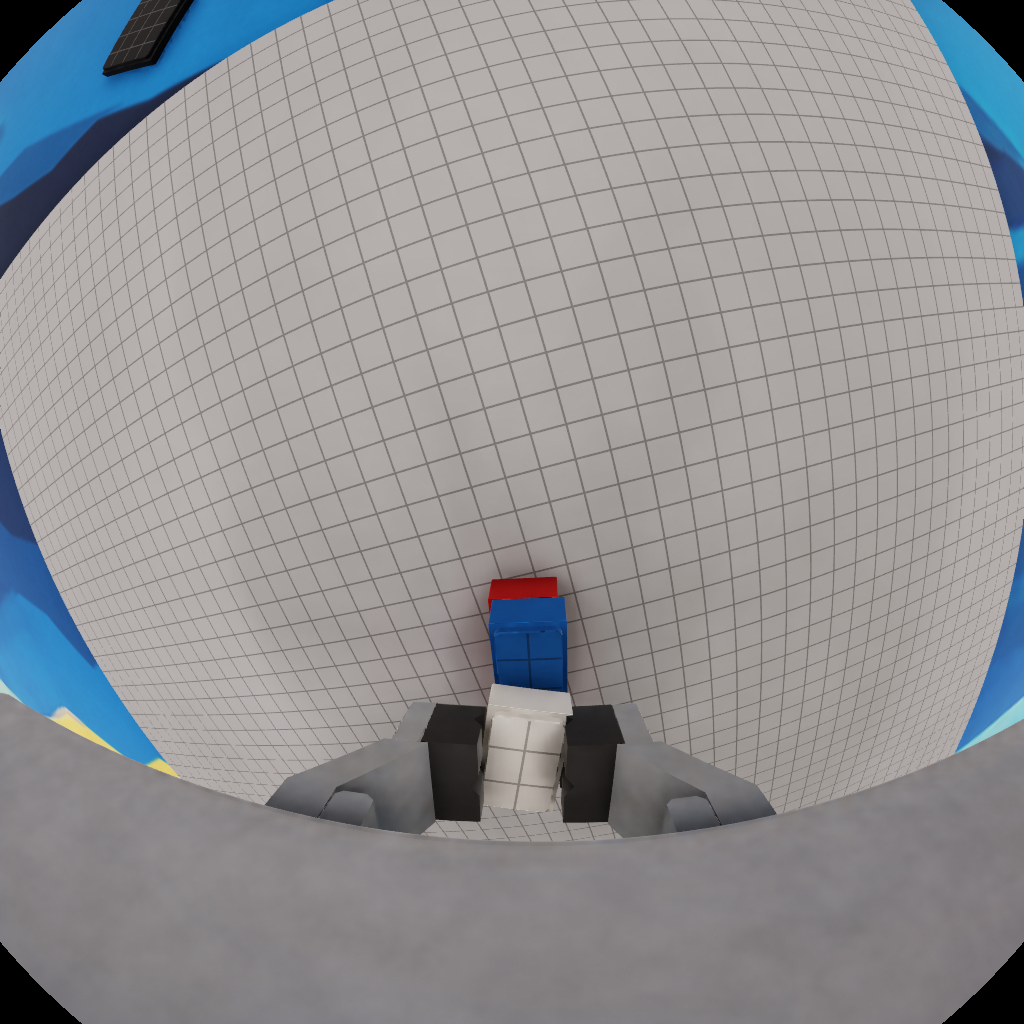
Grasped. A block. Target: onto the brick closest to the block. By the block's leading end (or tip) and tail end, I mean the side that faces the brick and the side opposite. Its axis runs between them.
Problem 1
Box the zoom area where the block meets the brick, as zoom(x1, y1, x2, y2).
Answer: zoom(310, 530, 610, 830)
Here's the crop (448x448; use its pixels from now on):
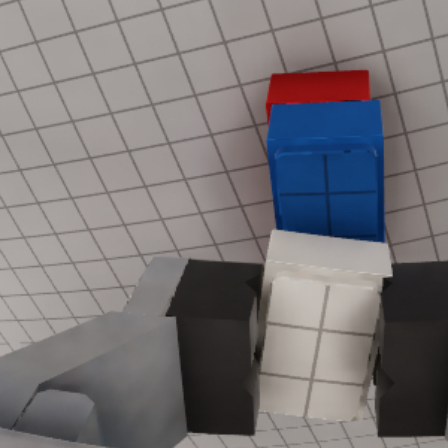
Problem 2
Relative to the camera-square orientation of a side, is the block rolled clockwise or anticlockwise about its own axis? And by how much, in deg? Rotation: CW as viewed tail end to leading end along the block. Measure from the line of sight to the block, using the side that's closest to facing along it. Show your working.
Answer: Across its leading end, its midline runs from x=262, y=303 to x=374, y=316
Square to the camera, that would run from x=261, y=307 to x=374, y=312
So it's rolled about 6° clockwise
=> 6° clockwise
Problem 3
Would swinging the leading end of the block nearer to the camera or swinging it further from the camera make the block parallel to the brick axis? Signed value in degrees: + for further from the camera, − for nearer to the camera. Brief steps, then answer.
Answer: If it were straight, the block would be seen about 47° from end-on
It's seen about 31° from end-on
Its tail end leans 47 - 31 = 16° nearer to the camera, so its leading end points further from the camera
=> -16
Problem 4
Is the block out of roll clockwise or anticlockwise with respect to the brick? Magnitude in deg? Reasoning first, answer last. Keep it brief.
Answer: Across its leading end, its midline runs from x=262, y=303 to x=374, y=316
Matched to the brick, that would run from x=261, y=311 to x=374, y=308
So it's rolled about 11° clockwise
=> 11° clockwise
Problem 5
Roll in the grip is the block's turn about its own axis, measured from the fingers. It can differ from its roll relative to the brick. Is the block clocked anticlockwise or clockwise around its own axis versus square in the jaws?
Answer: clockwise
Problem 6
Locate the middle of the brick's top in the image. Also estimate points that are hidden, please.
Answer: x=332, y=277
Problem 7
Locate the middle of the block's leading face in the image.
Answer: x=318, y=310
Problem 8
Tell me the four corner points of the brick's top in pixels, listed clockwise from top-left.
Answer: x=271, y=153, x=377, y=149, x=379, y=368, x=297, y=369
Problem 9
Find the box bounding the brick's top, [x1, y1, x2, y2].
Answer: [271, 149, 379, 369]
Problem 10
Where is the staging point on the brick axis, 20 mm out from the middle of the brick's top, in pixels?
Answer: x=329, y=381
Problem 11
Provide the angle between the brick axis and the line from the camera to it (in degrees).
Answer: 44
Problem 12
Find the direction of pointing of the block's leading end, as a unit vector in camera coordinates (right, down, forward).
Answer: [0.04, -0.05, 1.00]
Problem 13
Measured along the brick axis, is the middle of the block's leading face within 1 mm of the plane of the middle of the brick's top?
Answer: no
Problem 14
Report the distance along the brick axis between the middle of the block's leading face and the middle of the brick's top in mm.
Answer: 7.4 mm
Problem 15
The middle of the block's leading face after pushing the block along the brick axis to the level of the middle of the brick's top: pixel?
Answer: x=319, y=275
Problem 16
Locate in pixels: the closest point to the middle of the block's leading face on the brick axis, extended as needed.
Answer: x=331, y=312
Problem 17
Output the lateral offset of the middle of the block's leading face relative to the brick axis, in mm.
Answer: 1.9
